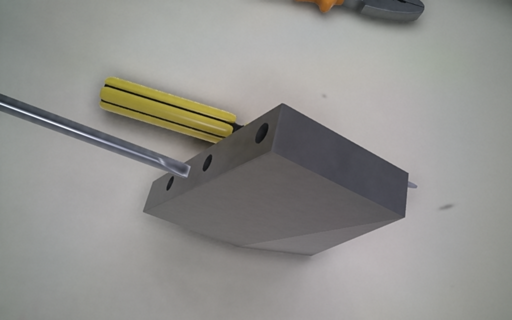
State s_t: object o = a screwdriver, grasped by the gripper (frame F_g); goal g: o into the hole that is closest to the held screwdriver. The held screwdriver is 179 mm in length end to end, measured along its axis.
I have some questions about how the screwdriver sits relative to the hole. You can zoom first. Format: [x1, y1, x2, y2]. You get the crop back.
[110, 100, 230, 220]
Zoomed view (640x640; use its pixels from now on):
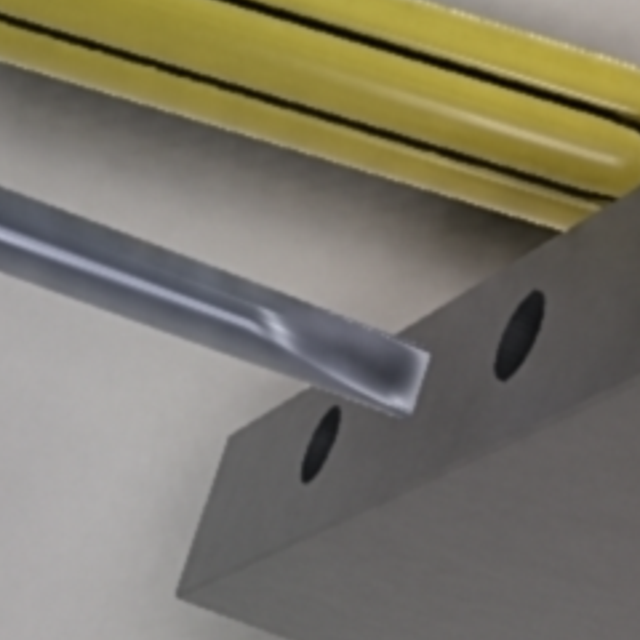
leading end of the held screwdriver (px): (419, 384)
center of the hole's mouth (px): (519, 335)
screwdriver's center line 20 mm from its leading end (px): (121, 274)
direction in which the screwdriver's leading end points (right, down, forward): [0.88, 0.35, 0.32]
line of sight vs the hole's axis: 71.0°

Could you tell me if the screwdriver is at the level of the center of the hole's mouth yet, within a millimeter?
no
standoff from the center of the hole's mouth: 4.9 mm
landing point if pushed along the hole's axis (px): (484, 412)

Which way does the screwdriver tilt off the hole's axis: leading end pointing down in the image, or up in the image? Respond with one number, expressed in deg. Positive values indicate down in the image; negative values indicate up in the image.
-3.0

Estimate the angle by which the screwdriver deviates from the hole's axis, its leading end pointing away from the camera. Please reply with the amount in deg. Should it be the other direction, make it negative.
-6.1

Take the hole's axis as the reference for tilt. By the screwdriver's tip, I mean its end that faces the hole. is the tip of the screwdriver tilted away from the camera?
no

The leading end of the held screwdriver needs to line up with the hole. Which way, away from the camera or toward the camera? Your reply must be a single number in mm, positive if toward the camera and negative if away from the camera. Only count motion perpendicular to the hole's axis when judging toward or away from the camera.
0.1
